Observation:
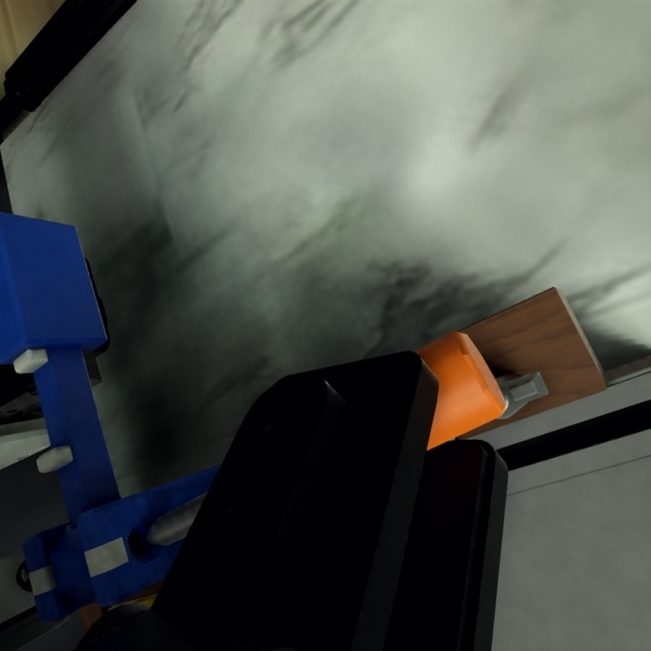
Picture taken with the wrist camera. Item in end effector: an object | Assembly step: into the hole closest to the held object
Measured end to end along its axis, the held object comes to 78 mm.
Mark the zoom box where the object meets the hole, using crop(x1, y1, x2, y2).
crop(100, 490, 210, 600)
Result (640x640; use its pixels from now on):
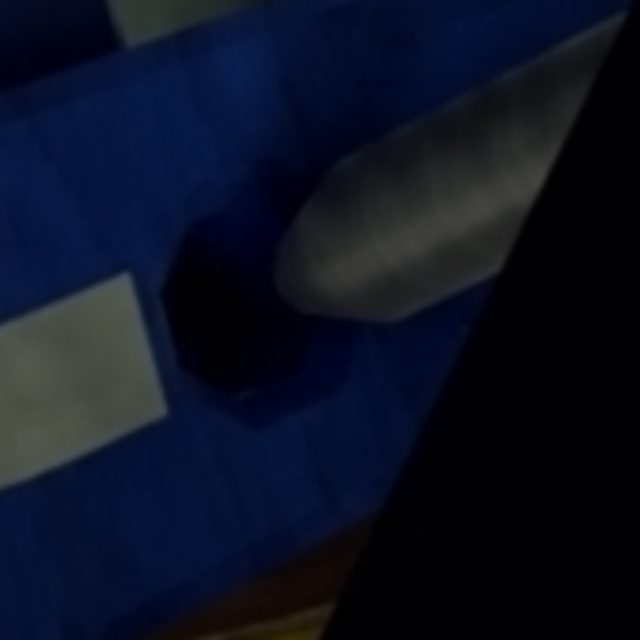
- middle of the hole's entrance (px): x=262, y=289
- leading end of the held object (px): x=300, y=274
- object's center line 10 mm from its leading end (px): x=494, y=175
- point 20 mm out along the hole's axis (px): x=623, y=161
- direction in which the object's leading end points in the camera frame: [-0.81, 0.49, 0.33]
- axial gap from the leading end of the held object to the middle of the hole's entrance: 2 mm
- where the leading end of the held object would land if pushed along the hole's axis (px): x=268, y=285
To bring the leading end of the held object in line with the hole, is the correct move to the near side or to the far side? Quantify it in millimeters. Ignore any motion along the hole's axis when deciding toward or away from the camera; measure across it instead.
0 mm
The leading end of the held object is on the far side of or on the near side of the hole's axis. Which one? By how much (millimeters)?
0 mm
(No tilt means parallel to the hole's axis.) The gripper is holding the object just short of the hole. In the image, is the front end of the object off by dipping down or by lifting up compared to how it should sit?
down
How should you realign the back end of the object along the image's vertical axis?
Tilt it down
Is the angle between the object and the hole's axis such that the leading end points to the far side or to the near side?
near side
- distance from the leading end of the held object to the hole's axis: 0 mm
